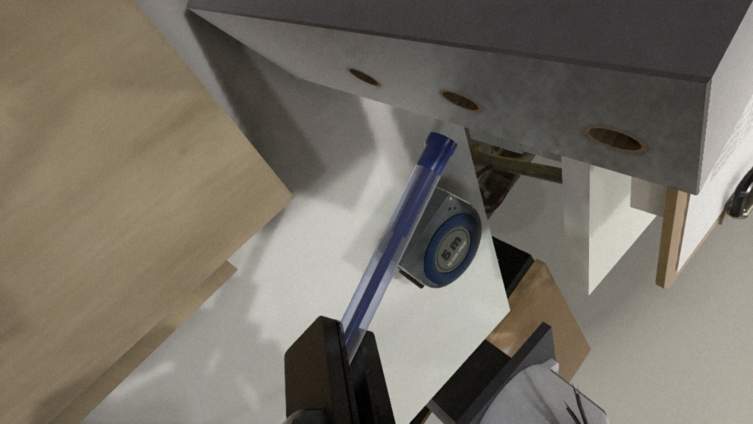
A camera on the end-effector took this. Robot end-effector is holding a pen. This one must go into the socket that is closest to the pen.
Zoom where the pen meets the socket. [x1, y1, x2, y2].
[340, 70, 560, 290]
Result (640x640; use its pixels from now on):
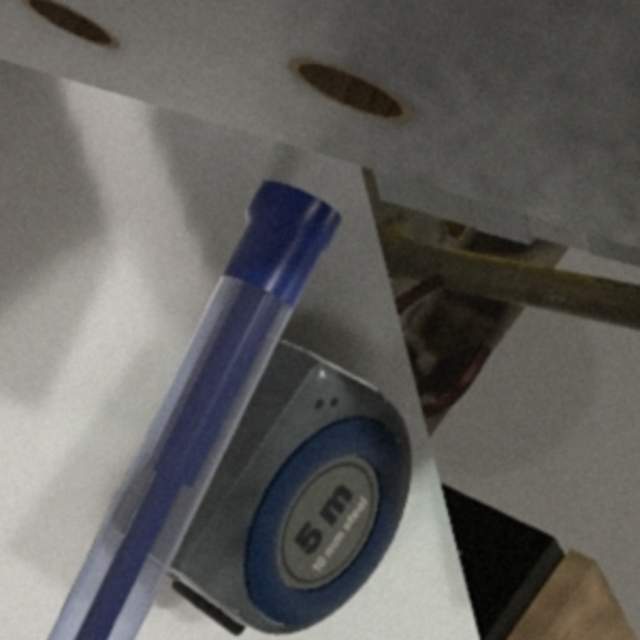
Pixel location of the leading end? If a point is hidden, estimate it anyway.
(301, 201)
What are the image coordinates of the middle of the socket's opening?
(350, 91)
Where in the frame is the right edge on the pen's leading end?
(342, 220)
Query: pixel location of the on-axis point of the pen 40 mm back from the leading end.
(125, 568)
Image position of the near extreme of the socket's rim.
(356, 76)
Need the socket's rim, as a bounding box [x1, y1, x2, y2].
[298, 63, 402, 117]
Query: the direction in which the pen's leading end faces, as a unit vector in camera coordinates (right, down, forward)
[0.43, -0.90, -0.01]
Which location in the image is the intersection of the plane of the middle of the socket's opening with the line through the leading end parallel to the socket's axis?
(347, 103)
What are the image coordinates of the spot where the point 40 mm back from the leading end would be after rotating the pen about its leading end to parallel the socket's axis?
(127, 564)
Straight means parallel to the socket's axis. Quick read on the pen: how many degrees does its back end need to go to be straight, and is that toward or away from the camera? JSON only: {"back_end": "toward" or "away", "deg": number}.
{"back_end": "away", "deg": 4}
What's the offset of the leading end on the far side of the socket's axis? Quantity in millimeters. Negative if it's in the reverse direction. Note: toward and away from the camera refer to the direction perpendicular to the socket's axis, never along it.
4.7
